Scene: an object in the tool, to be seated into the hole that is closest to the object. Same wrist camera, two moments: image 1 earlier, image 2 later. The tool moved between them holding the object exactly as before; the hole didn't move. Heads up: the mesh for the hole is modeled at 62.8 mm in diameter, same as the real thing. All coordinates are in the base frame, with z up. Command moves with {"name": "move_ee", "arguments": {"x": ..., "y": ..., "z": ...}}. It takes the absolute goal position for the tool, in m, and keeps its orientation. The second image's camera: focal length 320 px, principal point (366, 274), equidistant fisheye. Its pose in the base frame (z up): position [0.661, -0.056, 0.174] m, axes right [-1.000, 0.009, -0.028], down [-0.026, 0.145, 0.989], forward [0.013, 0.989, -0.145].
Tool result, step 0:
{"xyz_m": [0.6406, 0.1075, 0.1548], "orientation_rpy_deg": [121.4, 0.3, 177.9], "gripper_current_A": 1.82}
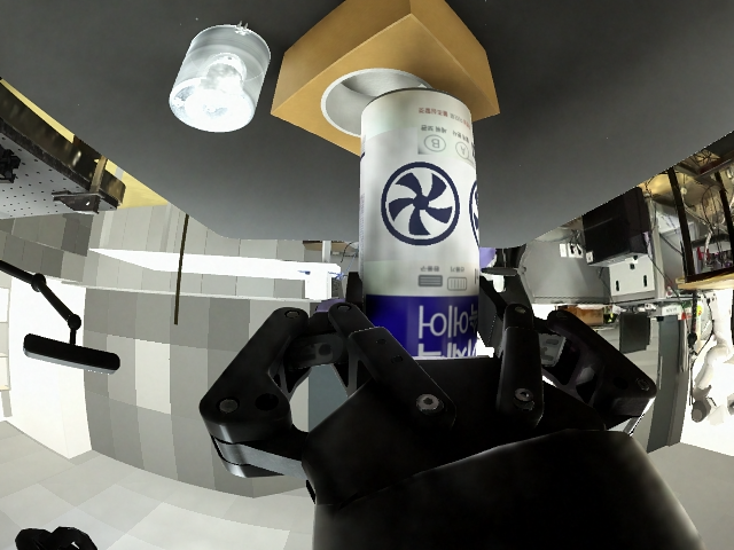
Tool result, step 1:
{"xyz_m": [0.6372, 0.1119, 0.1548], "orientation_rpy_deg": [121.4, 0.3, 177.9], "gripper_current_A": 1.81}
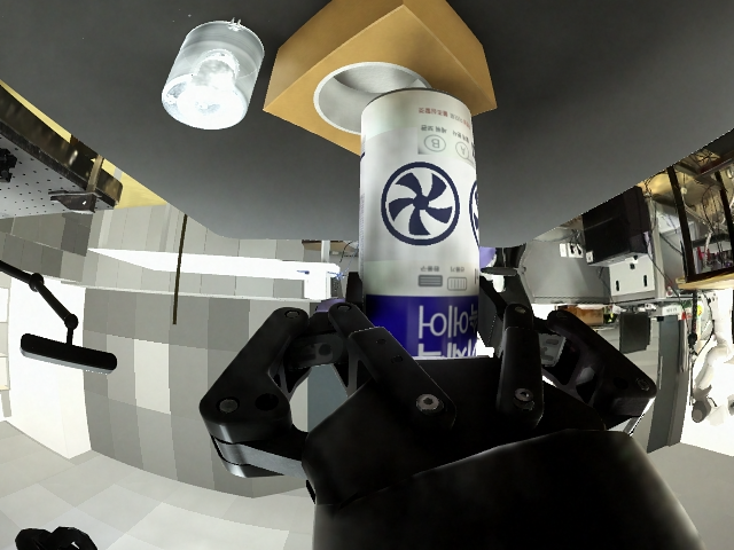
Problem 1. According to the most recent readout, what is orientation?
[121.4, 0.3, 177.9]
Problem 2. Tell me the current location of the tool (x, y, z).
[0.6372, 0.1119, 0.1548]
